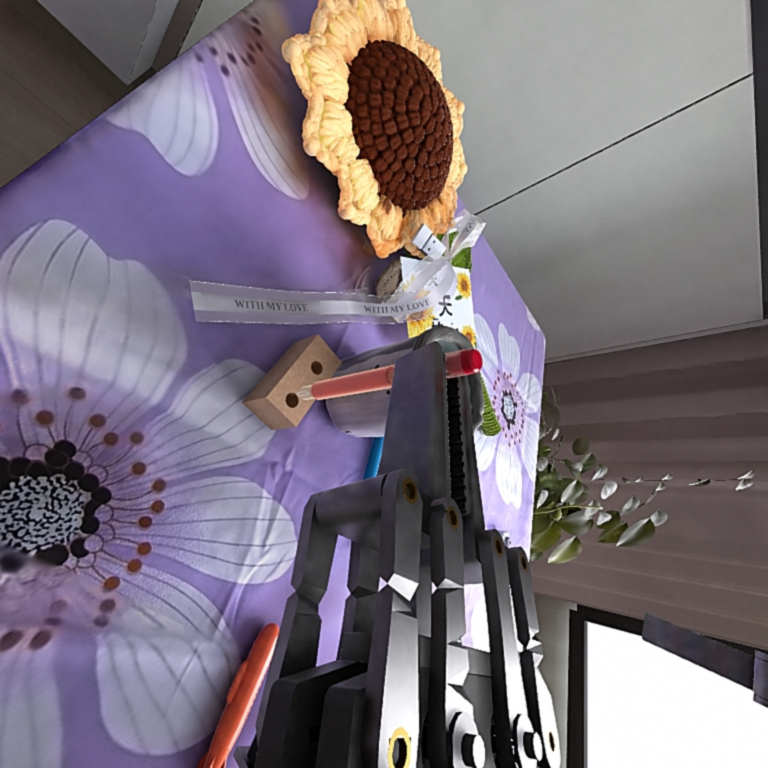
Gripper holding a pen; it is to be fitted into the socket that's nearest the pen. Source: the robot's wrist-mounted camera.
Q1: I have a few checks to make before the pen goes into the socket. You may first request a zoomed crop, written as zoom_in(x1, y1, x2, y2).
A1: zoom_in(250, 360, 350, 460)
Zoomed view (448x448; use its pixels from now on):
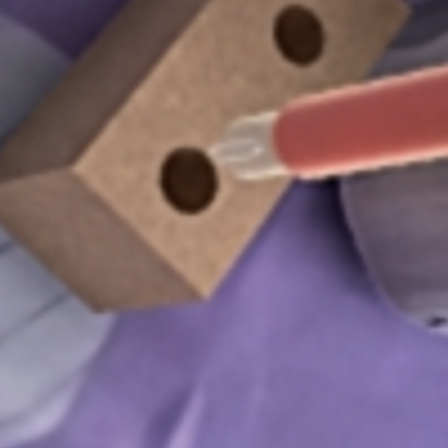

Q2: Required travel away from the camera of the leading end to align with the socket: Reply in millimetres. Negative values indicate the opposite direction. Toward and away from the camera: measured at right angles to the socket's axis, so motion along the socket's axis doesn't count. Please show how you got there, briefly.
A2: Leading end at (213, 154), socket at (189, 180)
Gap along the axis ≈ 4.5 mm
Pushed straight in, it lands at (195, 158)
Its miss has a component of 10.5 px further from the camera
Scale that way ≈ 6.19 px/mm
Offset = 10.5 / 6.19 = 1.7 mm
Final answer: -1.7
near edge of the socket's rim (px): (159, 186)
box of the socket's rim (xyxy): [159, 146, 218, 214]
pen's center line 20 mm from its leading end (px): (302, 137)
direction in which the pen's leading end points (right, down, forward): [-0.73, 0.13, 0.67]
